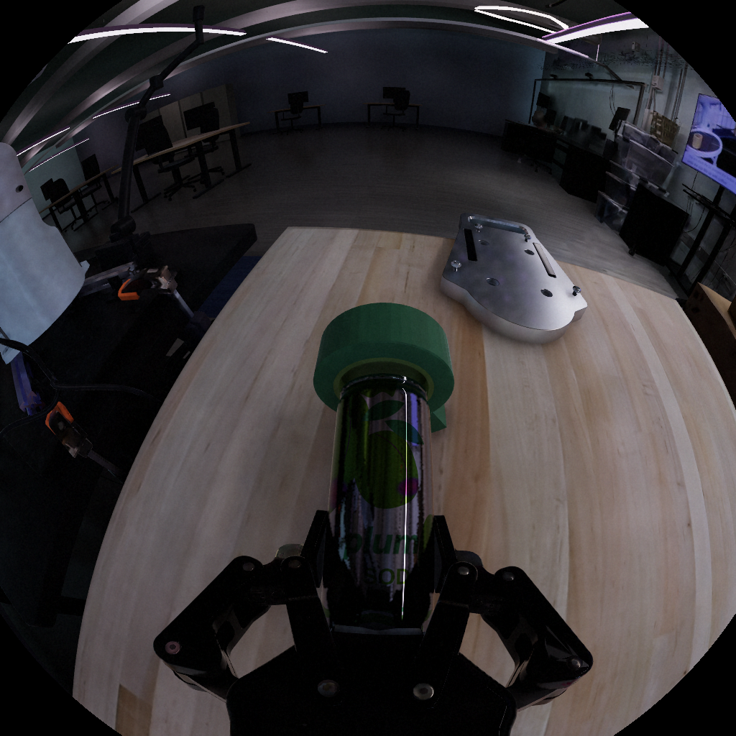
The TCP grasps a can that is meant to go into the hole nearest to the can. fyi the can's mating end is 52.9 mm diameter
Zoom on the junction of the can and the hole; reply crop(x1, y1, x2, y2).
crop(230, 280, 590, 640)
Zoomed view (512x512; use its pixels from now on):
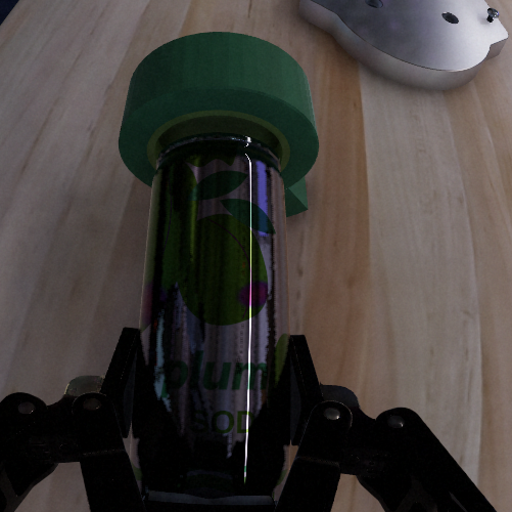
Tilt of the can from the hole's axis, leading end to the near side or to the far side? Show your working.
If it were straight, the can would be seen about 57° from end-on
It's seen about 60° from end-on
Its tail end leans 60 - 57 = 3° to the far side, so its leading end points to the near side
=> near side
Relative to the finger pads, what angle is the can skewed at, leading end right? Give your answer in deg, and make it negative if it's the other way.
-1
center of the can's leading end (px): (218, 166)
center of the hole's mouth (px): (218, 157)
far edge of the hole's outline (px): (217, 189)
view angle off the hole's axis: 55 degrees
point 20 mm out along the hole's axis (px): (217, 198)
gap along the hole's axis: 4.8 mm
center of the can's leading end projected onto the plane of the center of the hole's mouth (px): (218, 156)
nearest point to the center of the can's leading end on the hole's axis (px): (218, 166)
